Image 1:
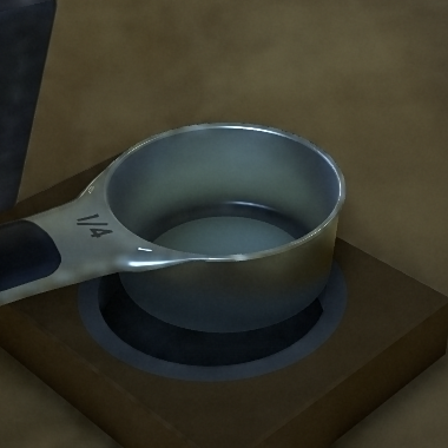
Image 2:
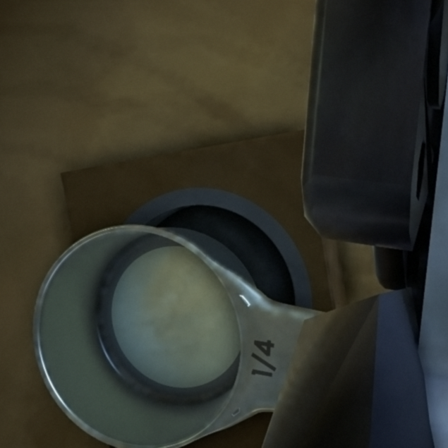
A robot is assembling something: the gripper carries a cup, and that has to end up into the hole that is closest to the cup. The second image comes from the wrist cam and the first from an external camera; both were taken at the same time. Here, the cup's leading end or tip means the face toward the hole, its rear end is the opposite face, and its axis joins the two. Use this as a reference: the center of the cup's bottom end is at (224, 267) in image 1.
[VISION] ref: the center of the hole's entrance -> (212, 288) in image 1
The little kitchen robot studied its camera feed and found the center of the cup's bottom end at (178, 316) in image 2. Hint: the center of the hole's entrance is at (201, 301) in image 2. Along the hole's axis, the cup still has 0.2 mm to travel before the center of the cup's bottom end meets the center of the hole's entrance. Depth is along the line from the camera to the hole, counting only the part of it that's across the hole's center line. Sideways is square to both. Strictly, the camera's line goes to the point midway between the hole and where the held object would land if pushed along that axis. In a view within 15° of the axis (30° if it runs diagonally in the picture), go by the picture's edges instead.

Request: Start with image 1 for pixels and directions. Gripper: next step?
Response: Move the cup 3.2 mm left and 8.3 mm to the near side. Then guide it straight in.
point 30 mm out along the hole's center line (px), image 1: (209, 187)
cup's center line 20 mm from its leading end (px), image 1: (223, 202)
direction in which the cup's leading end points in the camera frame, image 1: [0.02, 0.83, 0.56]
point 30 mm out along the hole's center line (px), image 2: (152, 327)
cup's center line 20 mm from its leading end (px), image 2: (145, 334)
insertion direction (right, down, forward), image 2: [0.20, -0.08, 0.98]
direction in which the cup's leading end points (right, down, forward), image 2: [0.19, -0.08, 0.98]
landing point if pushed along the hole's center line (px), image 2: (178, 316)
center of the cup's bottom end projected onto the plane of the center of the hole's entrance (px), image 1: (224, 267)
